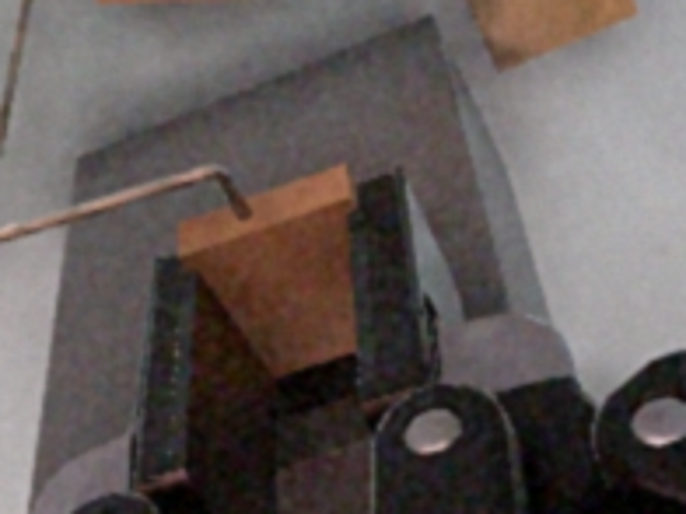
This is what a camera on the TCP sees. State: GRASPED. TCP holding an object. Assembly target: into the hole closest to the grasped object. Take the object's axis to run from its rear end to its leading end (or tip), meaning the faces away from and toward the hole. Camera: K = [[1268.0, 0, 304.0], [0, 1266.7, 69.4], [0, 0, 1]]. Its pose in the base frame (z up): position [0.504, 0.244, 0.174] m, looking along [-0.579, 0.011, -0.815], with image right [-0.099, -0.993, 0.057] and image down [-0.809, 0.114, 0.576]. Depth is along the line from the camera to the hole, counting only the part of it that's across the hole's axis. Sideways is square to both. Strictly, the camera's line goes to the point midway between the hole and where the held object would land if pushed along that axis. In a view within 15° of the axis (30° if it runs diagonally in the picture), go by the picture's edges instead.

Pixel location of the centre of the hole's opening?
(356, 364)
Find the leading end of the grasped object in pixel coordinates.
(342, 337)
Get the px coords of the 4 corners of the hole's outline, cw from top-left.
(266, 368), (442, 305), (453, 360), (268, 424)
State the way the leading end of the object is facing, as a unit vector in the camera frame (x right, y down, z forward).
[0.38, 0.71, 0.59]
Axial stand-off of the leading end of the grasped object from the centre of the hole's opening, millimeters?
3.4 mm
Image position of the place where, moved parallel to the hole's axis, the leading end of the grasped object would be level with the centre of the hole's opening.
(353, 354)
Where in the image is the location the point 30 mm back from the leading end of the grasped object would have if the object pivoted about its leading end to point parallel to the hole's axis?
(235, 171)
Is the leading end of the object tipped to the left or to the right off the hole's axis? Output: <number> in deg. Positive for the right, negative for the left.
0
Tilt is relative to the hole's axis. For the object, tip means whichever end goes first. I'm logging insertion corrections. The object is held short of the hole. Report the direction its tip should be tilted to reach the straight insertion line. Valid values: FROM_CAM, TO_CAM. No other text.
TO_CAM
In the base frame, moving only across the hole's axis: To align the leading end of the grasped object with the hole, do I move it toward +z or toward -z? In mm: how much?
+z, 1.8 mm
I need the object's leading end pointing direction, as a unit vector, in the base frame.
[-0.95, -0.30, -0.05]
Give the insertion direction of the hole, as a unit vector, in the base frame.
[-0.95, -0.32, 0.00]
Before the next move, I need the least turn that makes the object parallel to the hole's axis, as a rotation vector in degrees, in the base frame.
[-1, 3, 2]
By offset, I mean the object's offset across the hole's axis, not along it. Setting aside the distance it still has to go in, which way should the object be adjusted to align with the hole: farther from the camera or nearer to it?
Nearer
